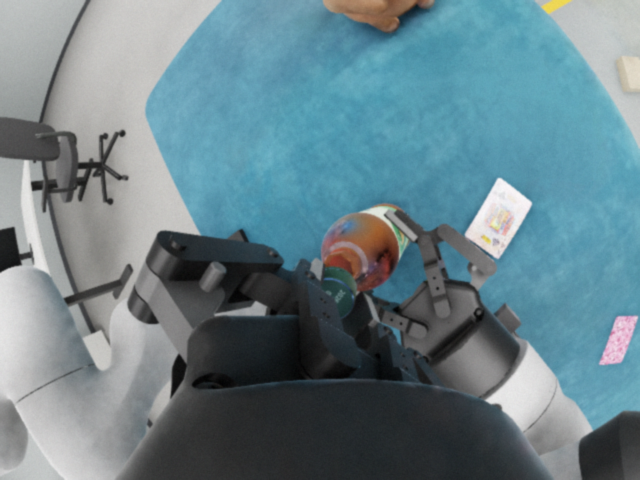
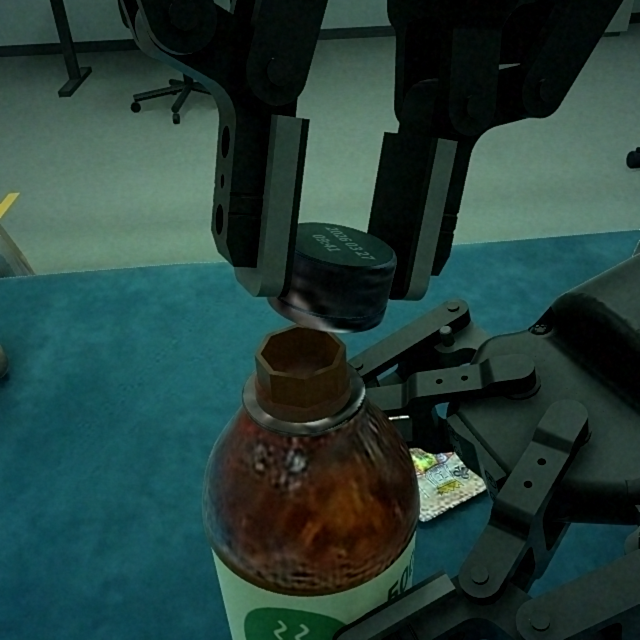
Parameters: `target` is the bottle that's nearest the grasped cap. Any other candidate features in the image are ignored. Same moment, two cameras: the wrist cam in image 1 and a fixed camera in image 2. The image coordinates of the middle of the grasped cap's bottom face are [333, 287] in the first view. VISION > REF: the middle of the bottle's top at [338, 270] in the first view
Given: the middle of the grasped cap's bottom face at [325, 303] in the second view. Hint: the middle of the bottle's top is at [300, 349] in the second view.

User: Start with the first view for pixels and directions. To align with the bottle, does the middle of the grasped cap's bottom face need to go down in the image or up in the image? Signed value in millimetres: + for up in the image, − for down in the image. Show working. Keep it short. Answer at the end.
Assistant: Leading end at [333, 287], bottle at [338, 270]
Gap along the axis ≈ 14.9 mm
Pushed straight on, it lands at [341, 280]
Its miss has a component of 9.7 px down in the image
Scale that way ≈ 1.44 px/mm
Offset = 9.7 / 1.44 = 6.7 mm
=> +6.7

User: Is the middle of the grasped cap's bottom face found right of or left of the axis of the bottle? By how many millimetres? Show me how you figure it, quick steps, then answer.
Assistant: Leading end at [333, 287], bottle at [338, 270]
Gap along the axis ≈ 14.9 mm
Pushed straight on, it lands at [341, 280]
Its miss has a component of 3.0 px right
Scale that way ≈ 1.46 px/mm
Offset = 3.0 / 1.46 = 2.1 mm
=> 2.1 mm right

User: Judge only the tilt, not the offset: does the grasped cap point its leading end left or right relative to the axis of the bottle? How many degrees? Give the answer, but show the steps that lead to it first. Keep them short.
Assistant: Leading end at [333, 287]
10 mm back along its center line: [331, 295]
If it were straight, that would be at [327, 293]
The difference has a component of 3.5 px right
At about 1.64 px/mm, that's 3.5 / 1.64 = 2.1 mm
Its back end leans asin(2.1 / 10) = 12° that way, so its leading end points left
=> 12 degrees left

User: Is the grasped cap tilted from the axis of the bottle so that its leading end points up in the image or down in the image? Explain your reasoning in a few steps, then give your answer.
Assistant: Leading end at [333, 287]
10 mm back along its center line: [331, 295]
If it were straight, that would be at [327, 293]
The difference has a component of 1.8 px down in the image
At about 1.59 px/mm, that's 1.8 / 1.59 = 1.1 mm
Its back end leans asin(1.1 / 10) = 6° that way, so its leading end points up in the image
=> up

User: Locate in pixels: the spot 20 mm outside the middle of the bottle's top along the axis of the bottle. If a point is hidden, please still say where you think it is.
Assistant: [327, 279]

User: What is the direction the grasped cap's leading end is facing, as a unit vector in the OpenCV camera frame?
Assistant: [0.17, -0.30, 0.94]

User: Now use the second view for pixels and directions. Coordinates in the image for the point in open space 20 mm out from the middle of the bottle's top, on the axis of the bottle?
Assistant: [295, 282]

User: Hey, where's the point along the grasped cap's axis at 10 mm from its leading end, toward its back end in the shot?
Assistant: [333, 265]

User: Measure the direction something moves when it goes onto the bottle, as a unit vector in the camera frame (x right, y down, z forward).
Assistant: [0.03, 0.82, 0.57]

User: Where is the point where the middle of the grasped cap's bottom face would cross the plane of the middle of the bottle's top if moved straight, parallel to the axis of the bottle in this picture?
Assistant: [327, 353]
